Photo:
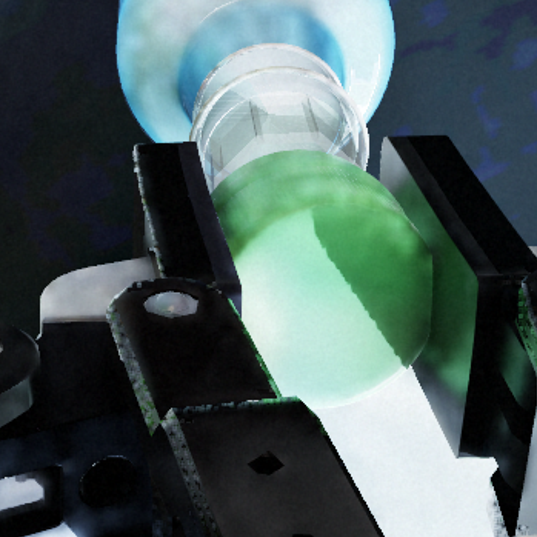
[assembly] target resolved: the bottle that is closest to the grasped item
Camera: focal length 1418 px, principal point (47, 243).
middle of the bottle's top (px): (289, 201)
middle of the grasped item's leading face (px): (292, 249)
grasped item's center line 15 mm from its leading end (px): (319, 295)
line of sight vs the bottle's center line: 24 degrees
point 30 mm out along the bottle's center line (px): (313, 307)
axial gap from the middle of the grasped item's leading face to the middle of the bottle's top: 18 mm
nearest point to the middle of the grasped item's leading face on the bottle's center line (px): (302, 261)
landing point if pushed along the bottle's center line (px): (280, 190)
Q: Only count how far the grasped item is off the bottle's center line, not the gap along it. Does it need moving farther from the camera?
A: Yes.
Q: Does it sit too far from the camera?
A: No.
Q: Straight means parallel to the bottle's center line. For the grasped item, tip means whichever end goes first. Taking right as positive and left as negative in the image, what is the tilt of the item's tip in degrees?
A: -7°
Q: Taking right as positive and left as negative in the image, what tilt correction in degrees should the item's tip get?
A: 7°
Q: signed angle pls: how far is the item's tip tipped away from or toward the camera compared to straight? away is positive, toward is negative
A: +4°
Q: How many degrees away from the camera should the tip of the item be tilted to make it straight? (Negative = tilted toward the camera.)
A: -4°
